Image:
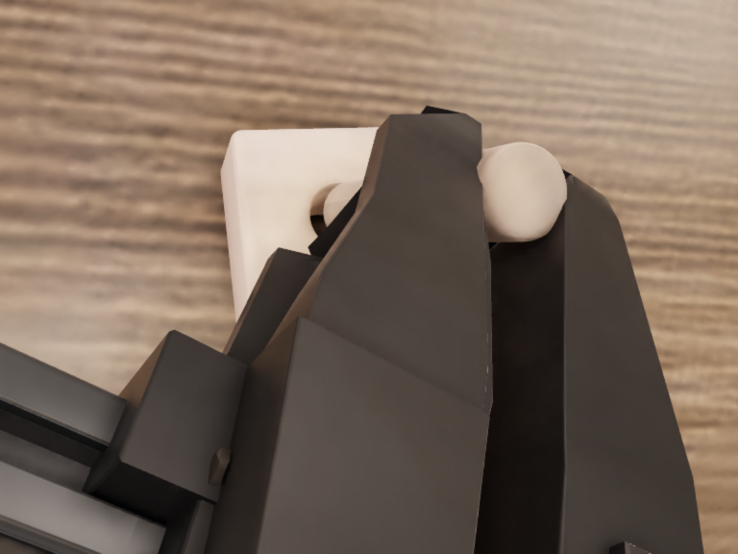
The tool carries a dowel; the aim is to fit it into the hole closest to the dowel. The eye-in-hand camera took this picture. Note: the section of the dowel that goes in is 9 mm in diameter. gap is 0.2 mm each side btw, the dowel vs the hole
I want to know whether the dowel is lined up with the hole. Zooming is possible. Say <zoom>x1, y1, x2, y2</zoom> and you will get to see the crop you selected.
<zoom>280, 150, 420, 290</zoom>
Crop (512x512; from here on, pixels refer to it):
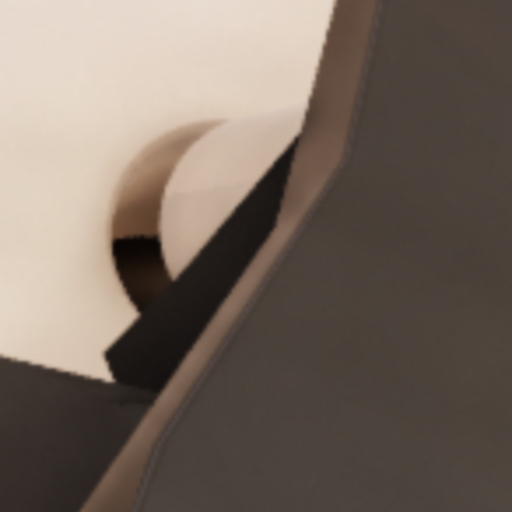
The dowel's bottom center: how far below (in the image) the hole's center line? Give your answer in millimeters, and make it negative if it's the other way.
0.2
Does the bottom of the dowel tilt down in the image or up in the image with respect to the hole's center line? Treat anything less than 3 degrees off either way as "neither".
up
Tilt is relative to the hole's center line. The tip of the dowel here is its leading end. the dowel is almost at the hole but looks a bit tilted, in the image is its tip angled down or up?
its tip is angled up.
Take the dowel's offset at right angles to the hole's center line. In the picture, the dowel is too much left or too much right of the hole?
Too much right
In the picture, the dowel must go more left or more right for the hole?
More left
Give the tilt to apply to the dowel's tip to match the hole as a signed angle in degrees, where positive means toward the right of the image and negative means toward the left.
+4°
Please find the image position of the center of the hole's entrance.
(233, 238)
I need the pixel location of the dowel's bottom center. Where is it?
(266, 228)
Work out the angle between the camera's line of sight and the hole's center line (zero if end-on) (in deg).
23
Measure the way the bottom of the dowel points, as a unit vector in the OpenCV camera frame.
[-0.33, -0.02, 0.94]
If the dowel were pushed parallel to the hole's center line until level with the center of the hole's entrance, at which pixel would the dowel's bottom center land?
(253, 244)
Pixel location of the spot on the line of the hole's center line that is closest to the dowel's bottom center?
(246, 222)
